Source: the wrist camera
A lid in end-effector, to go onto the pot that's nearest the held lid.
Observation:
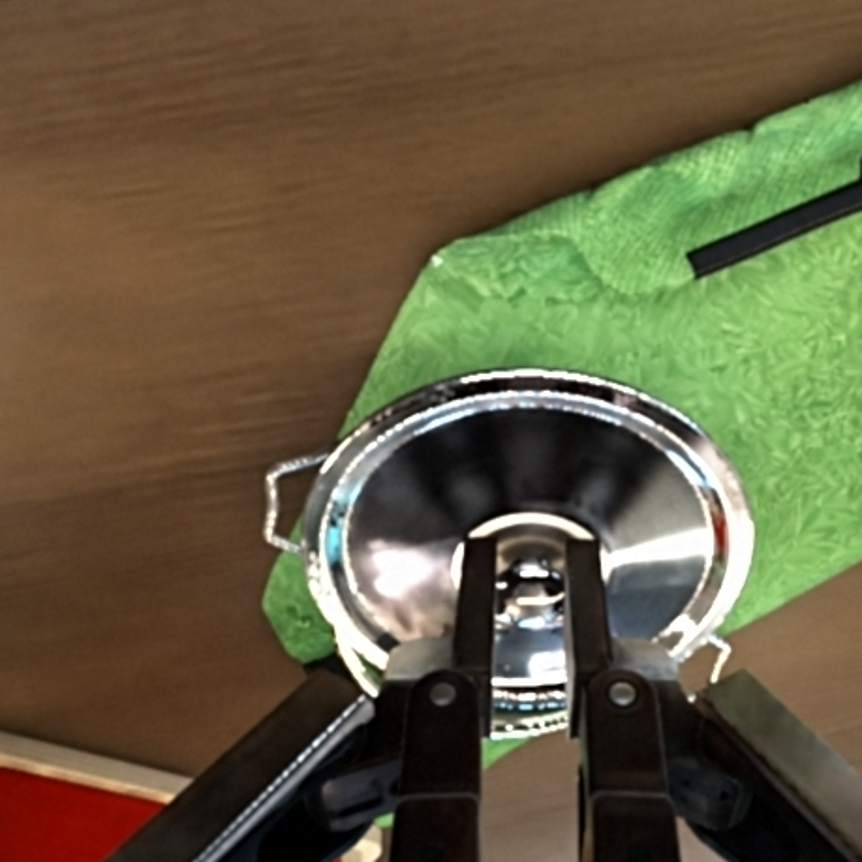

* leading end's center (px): (529,559)
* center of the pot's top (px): (527,615)
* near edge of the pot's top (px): (495,459)
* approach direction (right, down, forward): [-0.17, -0.56, 0.81]
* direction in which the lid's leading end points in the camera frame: [-0.04, -0.60, 0.80]
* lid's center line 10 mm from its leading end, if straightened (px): (536,589)
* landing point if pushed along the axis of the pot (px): (522,523)
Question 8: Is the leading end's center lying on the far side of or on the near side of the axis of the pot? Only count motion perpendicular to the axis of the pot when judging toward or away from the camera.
near side
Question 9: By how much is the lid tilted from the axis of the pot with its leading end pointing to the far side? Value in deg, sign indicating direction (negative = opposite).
-1
